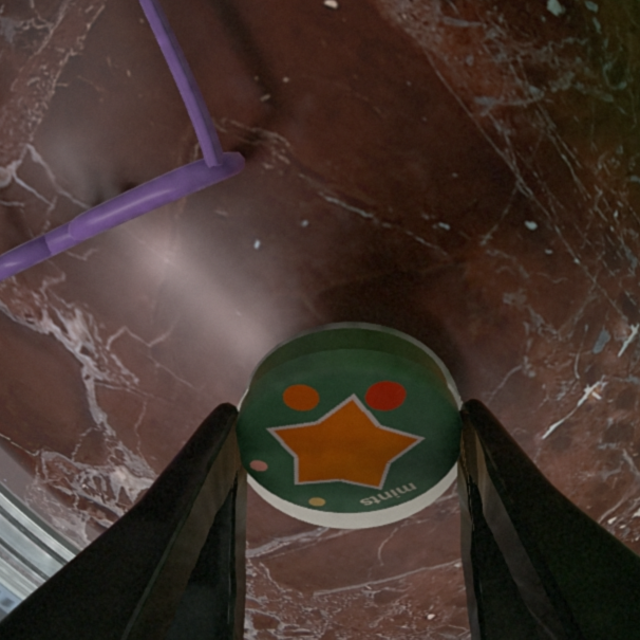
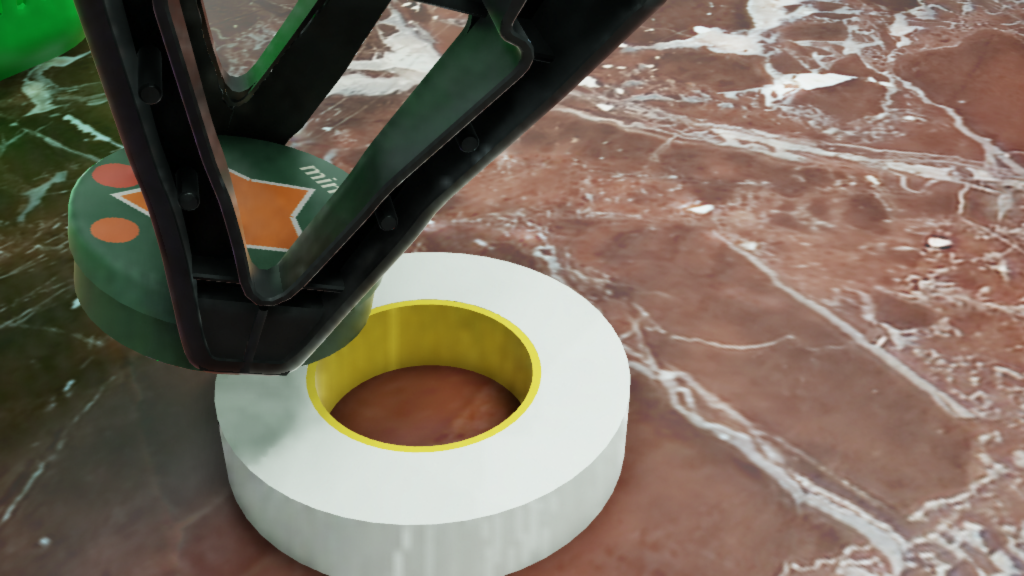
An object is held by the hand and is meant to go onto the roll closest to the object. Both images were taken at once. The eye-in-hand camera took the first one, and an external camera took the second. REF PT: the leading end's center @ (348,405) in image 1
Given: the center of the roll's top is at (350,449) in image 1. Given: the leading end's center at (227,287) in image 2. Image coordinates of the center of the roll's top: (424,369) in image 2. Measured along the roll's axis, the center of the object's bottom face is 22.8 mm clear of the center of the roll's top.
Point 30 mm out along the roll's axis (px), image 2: (418,227)
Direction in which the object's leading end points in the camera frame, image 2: [-0.22, 0.82, 0.53]
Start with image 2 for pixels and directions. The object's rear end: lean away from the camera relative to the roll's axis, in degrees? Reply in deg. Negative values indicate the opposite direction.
1
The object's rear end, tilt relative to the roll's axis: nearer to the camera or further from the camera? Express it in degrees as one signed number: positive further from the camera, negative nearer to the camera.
1
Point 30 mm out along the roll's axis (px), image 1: (350,520)
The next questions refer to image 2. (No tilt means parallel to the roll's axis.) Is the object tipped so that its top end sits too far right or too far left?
right
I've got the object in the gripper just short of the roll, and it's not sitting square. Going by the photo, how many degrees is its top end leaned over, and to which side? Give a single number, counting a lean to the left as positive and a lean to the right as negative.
-12°
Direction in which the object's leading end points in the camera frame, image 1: [0.00, -0.42, 0.91]
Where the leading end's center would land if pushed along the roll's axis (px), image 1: (348,360)
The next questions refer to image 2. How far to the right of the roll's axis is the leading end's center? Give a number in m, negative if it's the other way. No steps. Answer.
-0.0309
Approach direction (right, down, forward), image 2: [-0.01, 0.80, 0.60]
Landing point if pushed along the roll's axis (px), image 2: (244,395)
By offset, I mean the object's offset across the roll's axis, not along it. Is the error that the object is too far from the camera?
No
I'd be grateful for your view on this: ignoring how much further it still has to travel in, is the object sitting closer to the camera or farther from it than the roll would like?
closer
